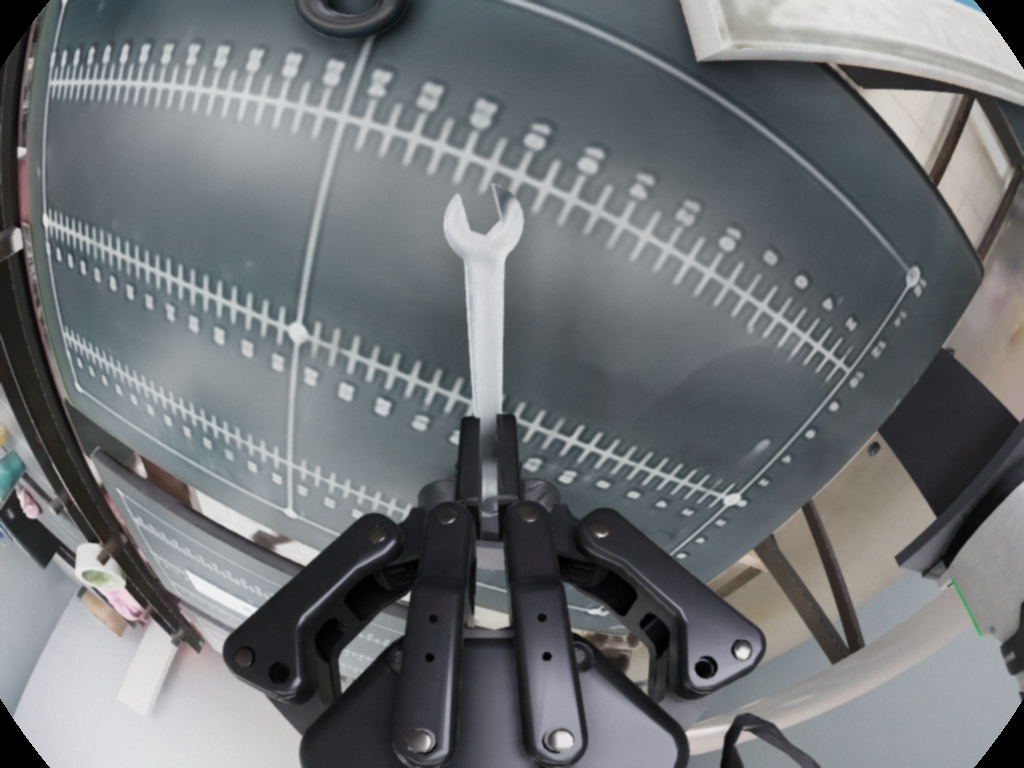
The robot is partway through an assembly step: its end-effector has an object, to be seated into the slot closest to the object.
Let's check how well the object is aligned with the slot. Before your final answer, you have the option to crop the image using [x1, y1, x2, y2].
[360, 390, 540, 570]
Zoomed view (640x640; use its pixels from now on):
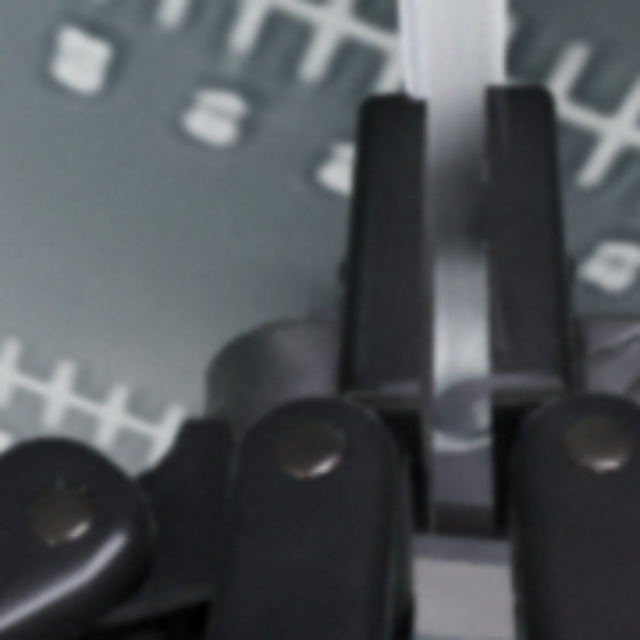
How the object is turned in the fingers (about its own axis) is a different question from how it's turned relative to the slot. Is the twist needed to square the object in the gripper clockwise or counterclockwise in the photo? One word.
clockwise
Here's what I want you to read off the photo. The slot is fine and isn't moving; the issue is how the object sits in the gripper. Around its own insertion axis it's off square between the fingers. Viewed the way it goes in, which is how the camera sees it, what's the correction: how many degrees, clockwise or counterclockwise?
14 degrees clockwise
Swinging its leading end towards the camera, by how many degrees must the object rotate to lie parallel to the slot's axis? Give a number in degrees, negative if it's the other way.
1
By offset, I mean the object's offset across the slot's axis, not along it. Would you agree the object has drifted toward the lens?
Yes
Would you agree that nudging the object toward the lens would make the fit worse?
Yes
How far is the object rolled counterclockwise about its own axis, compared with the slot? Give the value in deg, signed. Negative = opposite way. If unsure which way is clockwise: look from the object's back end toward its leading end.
21
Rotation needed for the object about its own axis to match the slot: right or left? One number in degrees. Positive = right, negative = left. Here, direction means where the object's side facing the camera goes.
-21
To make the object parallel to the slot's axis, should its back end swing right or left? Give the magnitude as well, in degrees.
1° left
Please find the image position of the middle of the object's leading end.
[465, 436]
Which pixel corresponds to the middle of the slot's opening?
[481, 522]
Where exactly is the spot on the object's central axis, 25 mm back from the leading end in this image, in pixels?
[460, 298]
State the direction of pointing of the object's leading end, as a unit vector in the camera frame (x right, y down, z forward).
[-0.01, 0.82, 0.57]
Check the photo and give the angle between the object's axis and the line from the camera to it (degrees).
37
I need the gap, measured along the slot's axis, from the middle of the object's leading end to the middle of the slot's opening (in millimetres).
21.9
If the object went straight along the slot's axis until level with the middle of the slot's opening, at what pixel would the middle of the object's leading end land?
[471, 537]
